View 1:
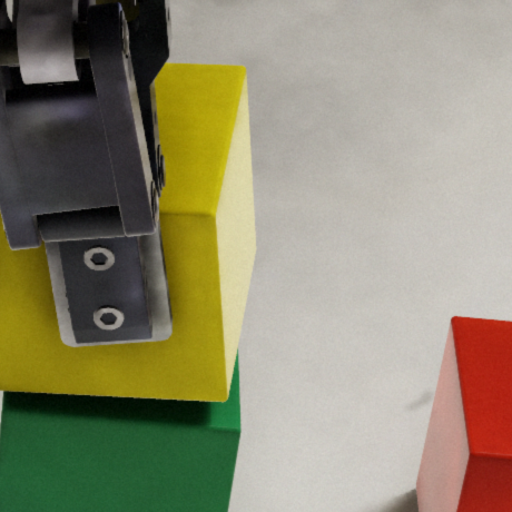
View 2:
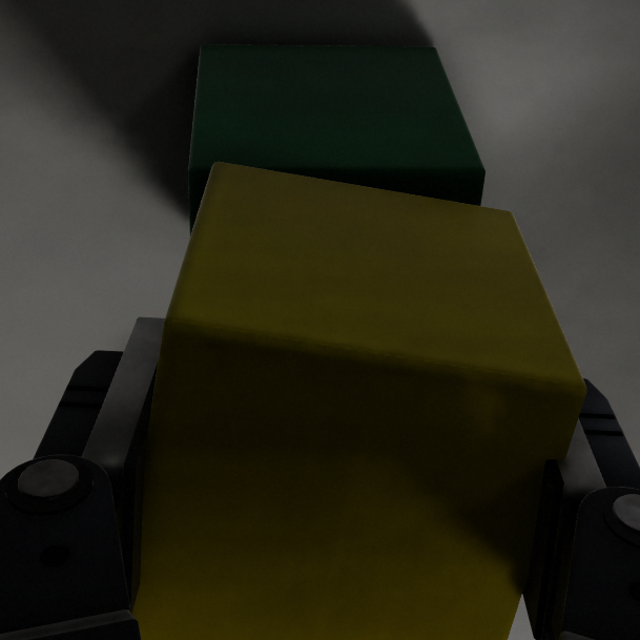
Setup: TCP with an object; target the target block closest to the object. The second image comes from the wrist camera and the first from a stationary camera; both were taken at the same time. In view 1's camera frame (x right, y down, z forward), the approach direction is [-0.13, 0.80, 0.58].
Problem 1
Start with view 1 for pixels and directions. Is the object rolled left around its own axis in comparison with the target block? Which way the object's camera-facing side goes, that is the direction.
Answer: yes
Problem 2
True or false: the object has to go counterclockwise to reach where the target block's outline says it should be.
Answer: True.
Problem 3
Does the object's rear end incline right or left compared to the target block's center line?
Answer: left
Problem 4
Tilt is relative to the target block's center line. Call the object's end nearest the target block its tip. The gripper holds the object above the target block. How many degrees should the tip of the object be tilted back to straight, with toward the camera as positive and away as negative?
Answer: +5.4°
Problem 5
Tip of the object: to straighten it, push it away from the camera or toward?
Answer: Toward
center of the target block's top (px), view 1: x=123, y=348
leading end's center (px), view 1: x=126, y=319
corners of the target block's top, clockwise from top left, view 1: x=11, y=270, x=238, y=290, x=242, y=431, x=0, y=410
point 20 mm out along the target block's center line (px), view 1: x=133, y=271
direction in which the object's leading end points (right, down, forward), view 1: [0.05, 0.75, 0.65]
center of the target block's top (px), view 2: x=332, y=289
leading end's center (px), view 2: x=337, y=316
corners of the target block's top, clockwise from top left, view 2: x=186, y=169, x=488, y=169, x=455, y=389, x=193, y=395
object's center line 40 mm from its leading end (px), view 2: x=339, y=476
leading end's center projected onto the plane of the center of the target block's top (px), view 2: x=333, y=288
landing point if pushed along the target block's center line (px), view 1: x=122, y=347
